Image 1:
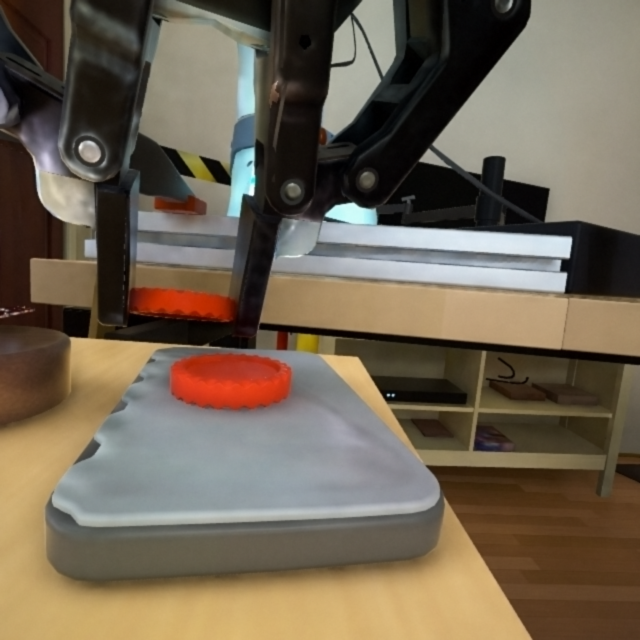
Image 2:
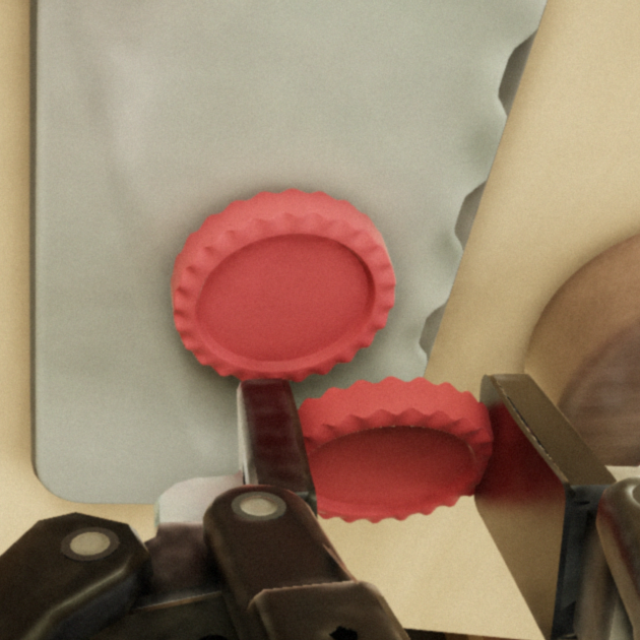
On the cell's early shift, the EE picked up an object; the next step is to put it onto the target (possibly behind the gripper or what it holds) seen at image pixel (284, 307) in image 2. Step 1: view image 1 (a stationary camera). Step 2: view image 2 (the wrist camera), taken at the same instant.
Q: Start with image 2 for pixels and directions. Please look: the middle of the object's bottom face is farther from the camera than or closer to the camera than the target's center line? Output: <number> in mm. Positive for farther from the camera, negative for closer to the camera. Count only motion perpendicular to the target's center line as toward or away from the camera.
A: 20.0
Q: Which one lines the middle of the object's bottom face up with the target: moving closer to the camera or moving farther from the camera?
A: closer
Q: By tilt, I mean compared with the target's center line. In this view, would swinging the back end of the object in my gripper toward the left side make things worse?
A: Yes
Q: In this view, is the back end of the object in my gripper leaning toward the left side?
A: Yes
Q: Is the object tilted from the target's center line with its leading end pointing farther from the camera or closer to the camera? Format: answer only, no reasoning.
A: closer
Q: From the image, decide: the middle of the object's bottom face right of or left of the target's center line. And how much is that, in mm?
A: 8.7 mm right
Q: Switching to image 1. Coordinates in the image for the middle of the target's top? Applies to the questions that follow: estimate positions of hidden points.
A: [233, 366]
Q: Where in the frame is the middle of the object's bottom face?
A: [182, 316]
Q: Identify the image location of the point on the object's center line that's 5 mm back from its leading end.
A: [183, 300]
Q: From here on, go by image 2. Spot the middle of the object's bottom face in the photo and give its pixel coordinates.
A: [379, 436]
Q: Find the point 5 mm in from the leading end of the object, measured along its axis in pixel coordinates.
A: [383, 465]
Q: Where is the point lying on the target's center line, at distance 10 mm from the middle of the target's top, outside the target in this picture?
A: [295, 354]
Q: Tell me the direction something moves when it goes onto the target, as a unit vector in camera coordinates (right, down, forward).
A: [-0.05, -0.71, 0.71]
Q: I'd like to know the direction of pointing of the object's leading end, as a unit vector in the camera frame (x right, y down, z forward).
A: [0.00, -0.83, 0.56]
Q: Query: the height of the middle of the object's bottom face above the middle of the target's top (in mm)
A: 10.5
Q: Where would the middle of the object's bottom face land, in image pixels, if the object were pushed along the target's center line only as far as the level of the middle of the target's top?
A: [365, 386]
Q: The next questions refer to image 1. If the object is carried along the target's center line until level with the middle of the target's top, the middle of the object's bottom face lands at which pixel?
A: [181, 351]
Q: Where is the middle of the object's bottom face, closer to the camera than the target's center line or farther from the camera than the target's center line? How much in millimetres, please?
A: 16.2 mm farther
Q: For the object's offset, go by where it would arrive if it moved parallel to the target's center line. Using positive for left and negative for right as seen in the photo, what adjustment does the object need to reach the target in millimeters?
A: -14.6 mm
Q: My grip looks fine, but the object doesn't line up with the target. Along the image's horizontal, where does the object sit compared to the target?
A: To the left of it.
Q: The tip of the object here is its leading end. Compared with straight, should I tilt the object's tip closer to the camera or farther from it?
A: Farther from the camera.
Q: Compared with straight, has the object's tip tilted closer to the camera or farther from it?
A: Closer to the camera.
